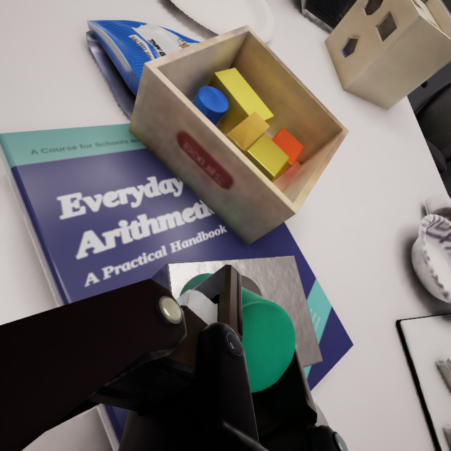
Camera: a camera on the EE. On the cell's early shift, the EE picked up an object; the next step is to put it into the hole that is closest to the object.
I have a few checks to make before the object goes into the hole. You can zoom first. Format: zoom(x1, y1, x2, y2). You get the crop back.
zoom(60, 120, 330, 390)
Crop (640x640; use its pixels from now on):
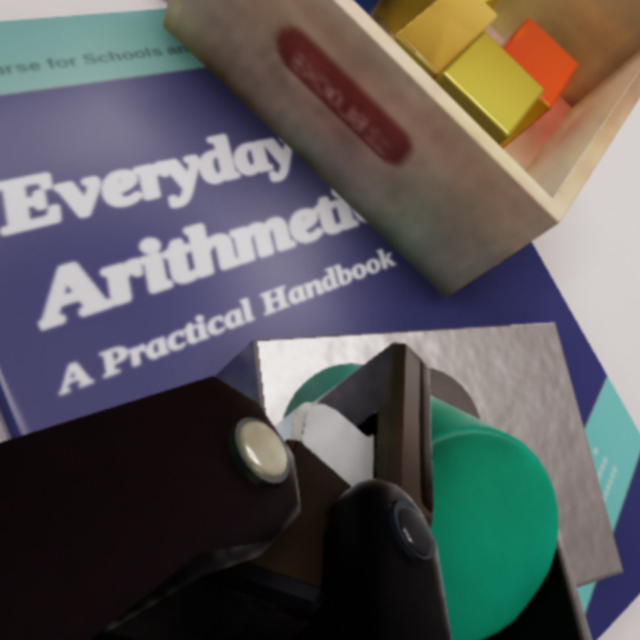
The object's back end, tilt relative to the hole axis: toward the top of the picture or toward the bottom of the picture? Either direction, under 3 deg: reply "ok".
down
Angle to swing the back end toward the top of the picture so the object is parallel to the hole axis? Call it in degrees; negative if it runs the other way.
19.3
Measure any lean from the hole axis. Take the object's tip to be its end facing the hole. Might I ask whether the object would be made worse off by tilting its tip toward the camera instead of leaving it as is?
No
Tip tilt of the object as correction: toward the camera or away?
As correction, the tip should be tilted 14.2° toward the camera.
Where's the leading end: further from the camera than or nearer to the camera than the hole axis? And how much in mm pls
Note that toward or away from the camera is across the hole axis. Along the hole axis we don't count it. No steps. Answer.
24.9 mm nearer
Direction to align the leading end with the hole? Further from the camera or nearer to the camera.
further
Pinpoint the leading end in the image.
[346, 429]
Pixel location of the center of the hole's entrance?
[429, 430]
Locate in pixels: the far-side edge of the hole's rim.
[478, 412]
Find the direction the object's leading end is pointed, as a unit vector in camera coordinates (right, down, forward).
[-0.34, 0.01, 0.94]
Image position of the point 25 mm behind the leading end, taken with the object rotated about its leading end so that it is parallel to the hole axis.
[399, 408]
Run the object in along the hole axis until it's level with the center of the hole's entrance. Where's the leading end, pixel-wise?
[334, 434]
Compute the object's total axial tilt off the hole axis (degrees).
23.8
